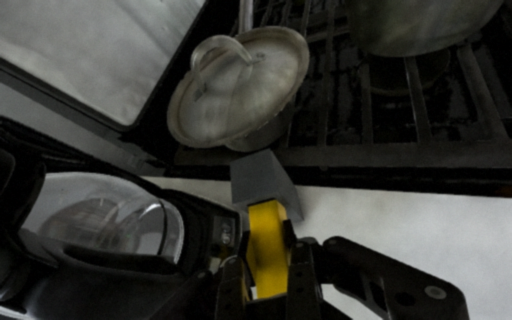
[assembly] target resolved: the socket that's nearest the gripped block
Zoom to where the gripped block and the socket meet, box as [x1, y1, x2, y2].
[180, 150, 350, 320]
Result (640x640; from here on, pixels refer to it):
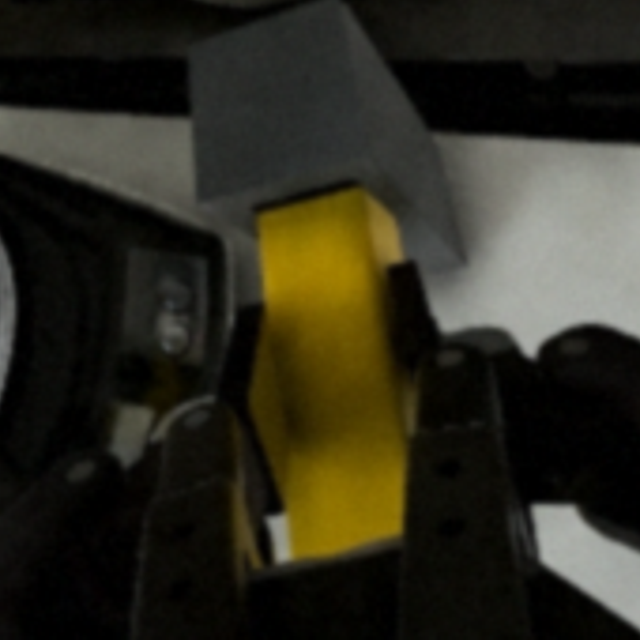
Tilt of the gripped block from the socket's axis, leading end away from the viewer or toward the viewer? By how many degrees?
0°
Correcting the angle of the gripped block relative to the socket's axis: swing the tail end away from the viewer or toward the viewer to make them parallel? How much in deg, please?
0°
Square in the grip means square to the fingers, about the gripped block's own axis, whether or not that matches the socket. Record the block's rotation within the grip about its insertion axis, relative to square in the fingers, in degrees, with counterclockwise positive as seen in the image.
+11°
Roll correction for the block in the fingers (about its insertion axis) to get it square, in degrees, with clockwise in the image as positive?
11°
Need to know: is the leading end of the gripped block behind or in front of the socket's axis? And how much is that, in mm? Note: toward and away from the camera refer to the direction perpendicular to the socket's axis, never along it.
Unclear from this view: somewhere between 7 mm in front and 5 mm behind. I'd look again from closer, or from another side.
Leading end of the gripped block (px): (328, 215)
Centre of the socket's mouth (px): (321, 209)
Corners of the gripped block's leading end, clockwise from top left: (255, 212), (361, 183), (395, 217), (299, 241)
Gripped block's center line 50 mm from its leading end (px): (363, 446)
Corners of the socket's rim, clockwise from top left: (247, 207), (354, 177), (389, 212), (292, 237)
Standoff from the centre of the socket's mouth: 2 mm
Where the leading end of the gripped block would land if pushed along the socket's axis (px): (326, 206)
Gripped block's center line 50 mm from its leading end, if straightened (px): (363, 446)
